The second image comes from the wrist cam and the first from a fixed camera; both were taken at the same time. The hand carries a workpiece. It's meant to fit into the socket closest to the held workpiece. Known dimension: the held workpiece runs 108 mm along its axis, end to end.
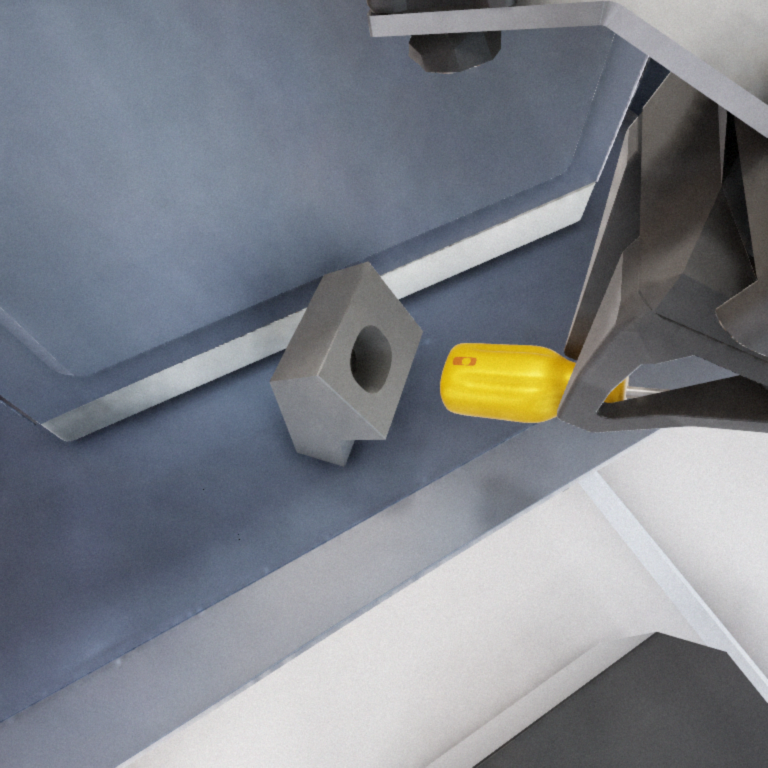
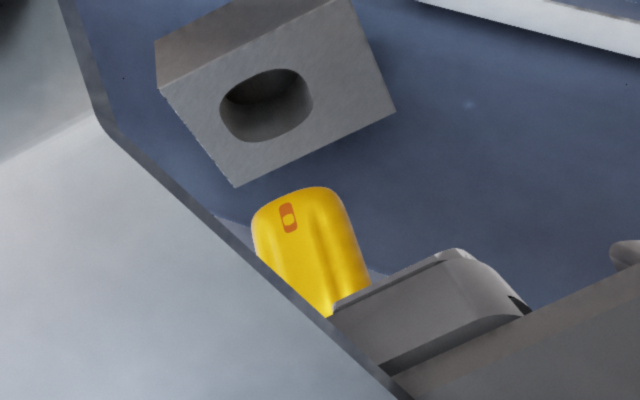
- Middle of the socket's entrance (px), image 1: [372, 359]
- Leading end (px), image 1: [450, 377]
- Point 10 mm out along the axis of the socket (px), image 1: [391, 356]
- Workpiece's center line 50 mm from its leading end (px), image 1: [585, 388]
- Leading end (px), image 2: [295, 208]
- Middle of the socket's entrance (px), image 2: [267, 107]
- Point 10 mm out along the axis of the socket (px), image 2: [272, 126]
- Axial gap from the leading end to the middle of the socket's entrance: 31.3 mm
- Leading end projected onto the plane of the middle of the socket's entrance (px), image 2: [277, 141]
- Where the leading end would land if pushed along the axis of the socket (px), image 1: [387, 383]
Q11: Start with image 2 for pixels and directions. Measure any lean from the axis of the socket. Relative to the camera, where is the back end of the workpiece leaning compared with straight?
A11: Away from the camera
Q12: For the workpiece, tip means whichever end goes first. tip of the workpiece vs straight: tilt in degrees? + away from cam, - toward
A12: -13°
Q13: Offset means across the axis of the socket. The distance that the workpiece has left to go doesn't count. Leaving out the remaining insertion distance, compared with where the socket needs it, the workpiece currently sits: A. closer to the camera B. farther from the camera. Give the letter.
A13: B
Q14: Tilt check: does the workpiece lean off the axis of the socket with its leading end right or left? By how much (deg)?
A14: 0°
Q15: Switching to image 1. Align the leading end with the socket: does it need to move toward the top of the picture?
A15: Yes
